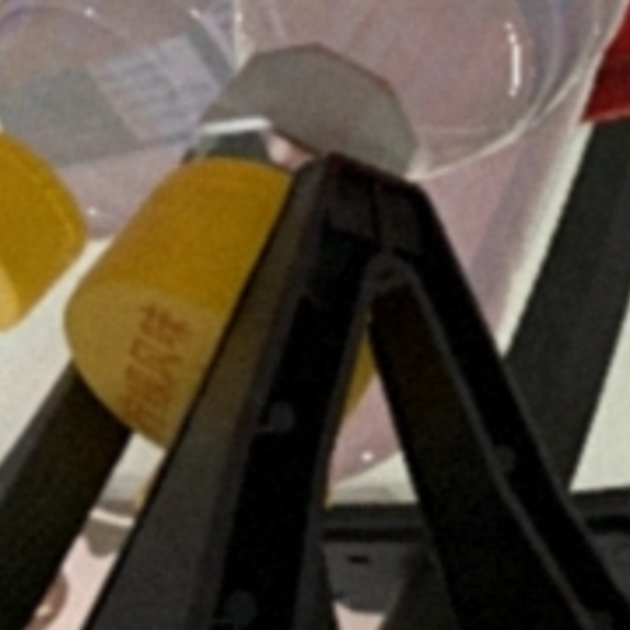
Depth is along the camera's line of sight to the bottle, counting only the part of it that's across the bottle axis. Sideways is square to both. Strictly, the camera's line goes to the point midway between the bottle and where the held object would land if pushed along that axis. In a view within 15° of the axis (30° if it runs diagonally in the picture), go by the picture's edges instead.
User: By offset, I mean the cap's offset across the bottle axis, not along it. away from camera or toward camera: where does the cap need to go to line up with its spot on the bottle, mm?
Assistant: away from camera, 3.5 mm

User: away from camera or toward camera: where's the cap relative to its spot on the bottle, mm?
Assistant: toward camera, 3.5 mm

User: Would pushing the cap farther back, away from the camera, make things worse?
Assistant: No

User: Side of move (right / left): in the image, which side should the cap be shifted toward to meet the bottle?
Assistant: Left

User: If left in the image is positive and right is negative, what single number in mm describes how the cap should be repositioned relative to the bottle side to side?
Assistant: +4.4 mm

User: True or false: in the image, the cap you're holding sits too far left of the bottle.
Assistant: False
